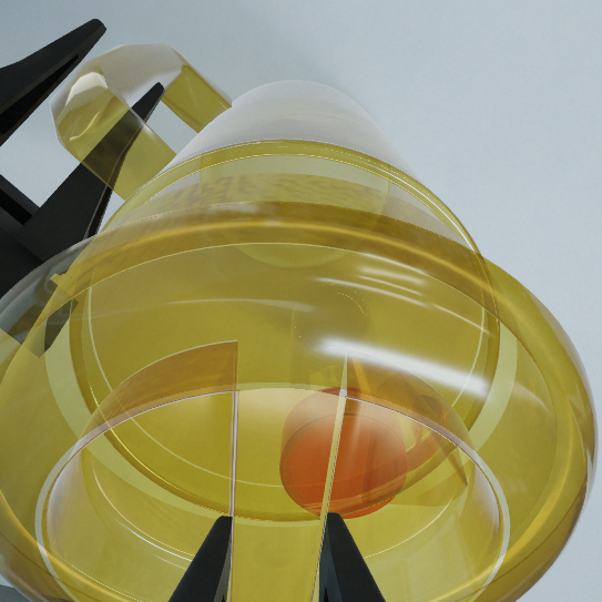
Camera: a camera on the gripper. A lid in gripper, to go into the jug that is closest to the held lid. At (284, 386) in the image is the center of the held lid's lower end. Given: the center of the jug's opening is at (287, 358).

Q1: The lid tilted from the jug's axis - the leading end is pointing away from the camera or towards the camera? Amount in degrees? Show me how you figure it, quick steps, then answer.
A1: If it were straight, the lid would be seen about 33° from end-on
It's seen about 44° from end-on
Its rear end leans 44 - 33 = 11° away from the camera, so its leading end points towards the camera
Final answer: towards, 11°

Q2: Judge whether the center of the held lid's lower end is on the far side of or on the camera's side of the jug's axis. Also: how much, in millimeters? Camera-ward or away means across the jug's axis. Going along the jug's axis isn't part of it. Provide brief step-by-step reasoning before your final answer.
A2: Leading end at (284, 386), jug at (287, 358)
Gap along the axis ≈ 37.0 mm
Pushed straight in, it lands at (287, 327)
Its miss has a component of 31.0 px towards the camera
Scale that way ≈ 2.56 px/mm
Offset = 31.0 / 2.56 = 12.1 mm
Final answer: camera's side, 12.1 mm
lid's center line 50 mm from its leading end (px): (276, 544)
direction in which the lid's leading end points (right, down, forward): [-0.02, -0.56, 0.83]
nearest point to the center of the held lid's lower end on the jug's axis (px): (284, 421)
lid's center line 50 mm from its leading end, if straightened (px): (277, 513)
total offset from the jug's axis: 12.2 mm
